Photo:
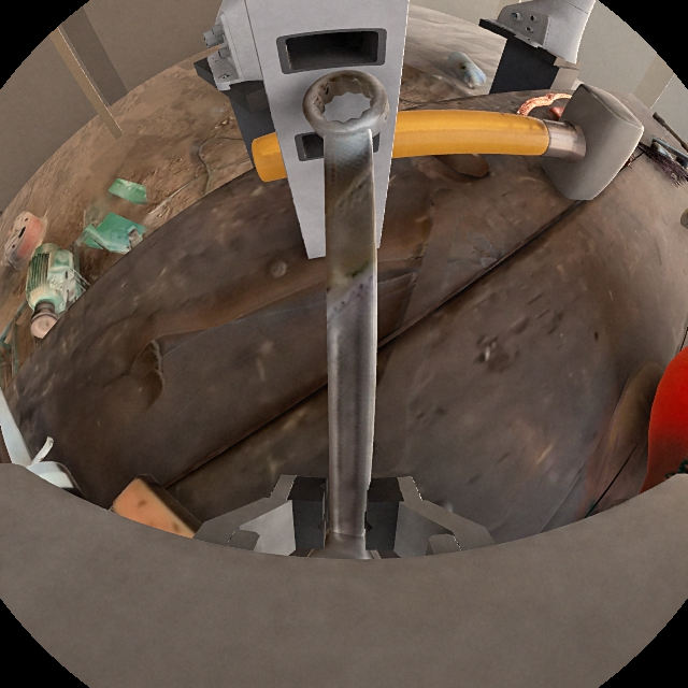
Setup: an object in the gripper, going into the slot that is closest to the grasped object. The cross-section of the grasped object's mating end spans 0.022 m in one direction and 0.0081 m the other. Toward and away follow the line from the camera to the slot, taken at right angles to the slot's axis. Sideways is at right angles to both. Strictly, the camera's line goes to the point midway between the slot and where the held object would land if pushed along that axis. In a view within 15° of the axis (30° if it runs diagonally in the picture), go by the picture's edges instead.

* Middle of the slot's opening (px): [333, 49]
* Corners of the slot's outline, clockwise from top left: [284, 38], [378, 31], [377, 62], [289, 70]
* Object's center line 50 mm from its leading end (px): [345, 243]
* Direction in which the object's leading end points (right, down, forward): [0.00, -0.98, -0.21]
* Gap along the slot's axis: 4.5 mm
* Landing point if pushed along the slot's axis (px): [341, 71]
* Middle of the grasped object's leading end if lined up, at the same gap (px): [335, 53]
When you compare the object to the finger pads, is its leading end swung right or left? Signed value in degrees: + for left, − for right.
0
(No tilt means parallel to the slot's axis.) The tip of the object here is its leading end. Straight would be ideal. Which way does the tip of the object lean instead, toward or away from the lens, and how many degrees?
Toward the lens, 23°
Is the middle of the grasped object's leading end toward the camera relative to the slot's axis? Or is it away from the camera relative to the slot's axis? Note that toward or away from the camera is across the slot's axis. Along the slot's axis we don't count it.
Away
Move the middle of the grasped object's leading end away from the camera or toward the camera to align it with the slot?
Toward
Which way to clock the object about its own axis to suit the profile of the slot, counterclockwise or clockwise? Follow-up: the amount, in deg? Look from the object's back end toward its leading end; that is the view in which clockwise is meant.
Clockwise, 15 degrees
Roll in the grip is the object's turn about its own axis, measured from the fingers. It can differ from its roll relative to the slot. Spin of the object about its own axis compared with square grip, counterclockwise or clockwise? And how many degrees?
Counterclockwise, 12 degrees
